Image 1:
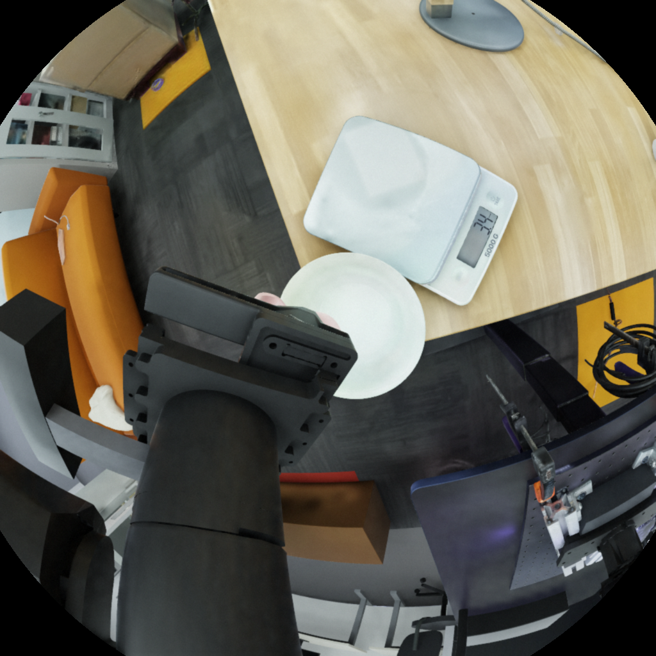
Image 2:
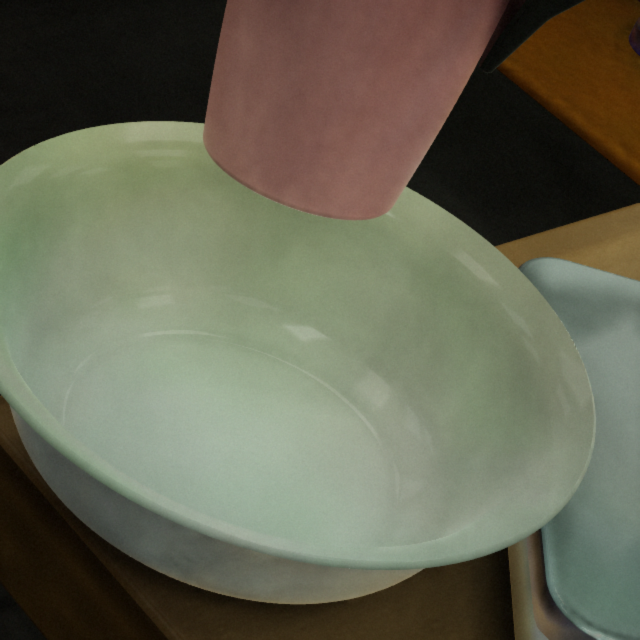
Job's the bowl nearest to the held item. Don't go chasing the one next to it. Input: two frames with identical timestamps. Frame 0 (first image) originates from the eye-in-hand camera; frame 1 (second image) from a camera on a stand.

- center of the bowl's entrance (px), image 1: (346, 331)
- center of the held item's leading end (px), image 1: (319, 337)
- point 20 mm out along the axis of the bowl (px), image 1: (341, 337)
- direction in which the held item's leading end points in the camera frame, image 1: [0.43, -0.17, 0.89]
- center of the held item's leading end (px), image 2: (297, 173)
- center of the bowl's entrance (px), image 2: (284, 316)
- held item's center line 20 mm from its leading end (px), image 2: (325, 97)
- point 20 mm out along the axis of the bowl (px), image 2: (310, 251)
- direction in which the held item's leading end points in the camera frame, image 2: [-0.33, 0.84, 0.42]
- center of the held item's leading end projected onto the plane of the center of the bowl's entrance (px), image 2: (262, 264)
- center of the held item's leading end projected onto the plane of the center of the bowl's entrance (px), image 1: (328, 328)
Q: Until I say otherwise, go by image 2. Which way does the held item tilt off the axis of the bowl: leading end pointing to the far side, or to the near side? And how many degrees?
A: near side, 10 degrees
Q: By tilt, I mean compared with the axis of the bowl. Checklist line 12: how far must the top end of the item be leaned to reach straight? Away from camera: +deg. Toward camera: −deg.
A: -10°
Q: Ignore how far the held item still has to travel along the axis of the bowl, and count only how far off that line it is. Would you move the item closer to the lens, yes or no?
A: Yes
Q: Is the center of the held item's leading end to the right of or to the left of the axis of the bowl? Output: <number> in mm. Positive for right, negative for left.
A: -9.5
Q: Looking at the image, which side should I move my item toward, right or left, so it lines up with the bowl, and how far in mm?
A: Right, 9.5 mm
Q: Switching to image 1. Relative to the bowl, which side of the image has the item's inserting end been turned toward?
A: Right
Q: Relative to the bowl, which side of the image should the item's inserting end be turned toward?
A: Left
